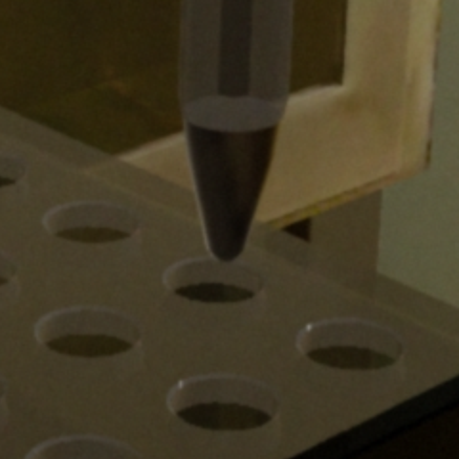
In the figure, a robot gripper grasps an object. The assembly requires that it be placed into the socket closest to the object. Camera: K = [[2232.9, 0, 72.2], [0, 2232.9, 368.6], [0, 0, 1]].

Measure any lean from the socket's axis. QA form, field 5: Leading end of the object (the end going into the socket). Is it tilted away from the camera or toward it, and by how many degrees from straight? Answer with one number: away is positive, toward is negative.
-1.5°
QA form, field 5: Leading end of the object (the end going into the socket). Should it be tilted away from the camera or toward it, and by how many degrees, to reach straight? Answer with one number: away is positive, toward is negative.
1.5°
